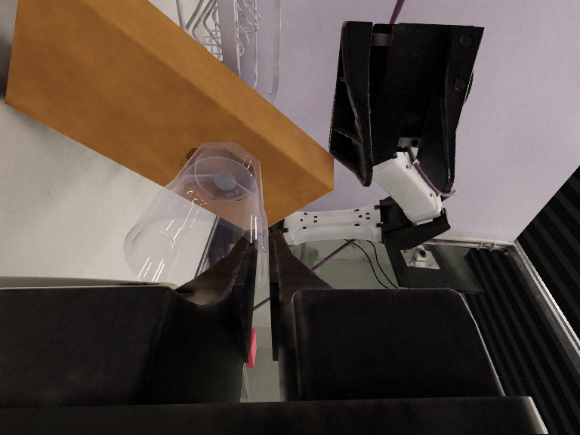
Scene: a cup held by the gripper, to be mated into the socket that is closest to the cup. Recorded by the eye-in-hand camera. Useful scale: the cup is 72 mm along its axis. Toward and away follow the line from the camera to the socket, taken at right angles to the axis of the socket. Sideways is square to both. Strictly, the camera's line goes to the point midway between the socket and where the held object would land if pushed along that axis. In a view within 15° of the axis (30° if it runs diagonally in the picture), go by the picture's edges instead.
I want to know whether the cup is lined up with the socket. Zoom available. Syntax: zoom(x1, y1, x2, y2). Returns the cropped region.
zoom(80, 70, 350, 340)
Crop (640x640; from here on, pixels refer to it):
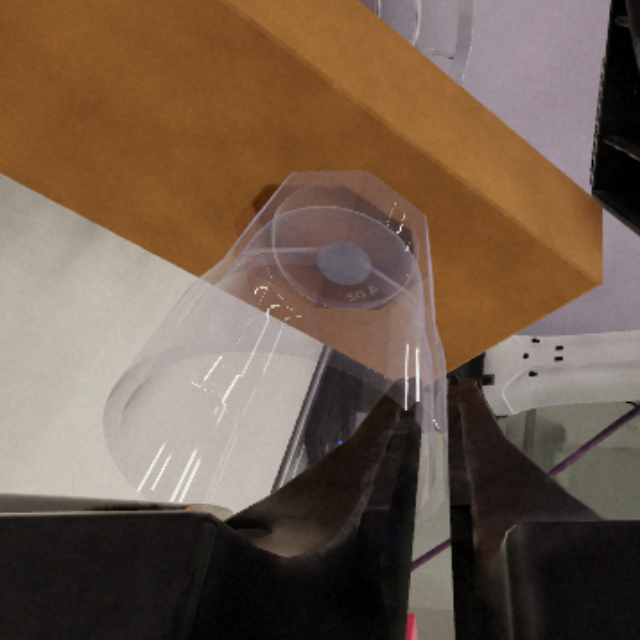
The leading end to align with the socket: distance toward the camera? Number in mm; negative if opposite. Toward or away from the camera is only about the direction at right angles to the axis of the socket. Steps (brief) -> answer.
Leading end at (346, 245), socket at (328, 253)
Gap along the axis ≈ 7.3 mm
Pushed straight in, it lands at (351, 226)
Its miss has a component of 32.8 px toward the camera
Scale that way ≈ 2.42 px/mm
Offset = 32.8 / 2.42 = 13.6 mm
Answer: -13.6
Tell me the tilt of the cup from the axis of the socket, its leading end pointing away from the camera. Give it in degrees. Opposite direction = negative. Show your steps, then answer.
Leading end at (346, 245)
50 mm back along its center line: (306, 380)
If it were straight, that would be at (299, 408)
The difference has a component of 24.1 px toward the camera
At about 2.29 px/mm, that's 24.1 / 2.29 = 10.5 mm
Its tail end leans asin(10.5 / 50) = 12° that way, so its leading end points away from the camera
Answer: 12
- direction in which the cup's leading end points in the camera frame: [0.01, -0.68, 0.73]
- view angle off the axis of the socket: 49°
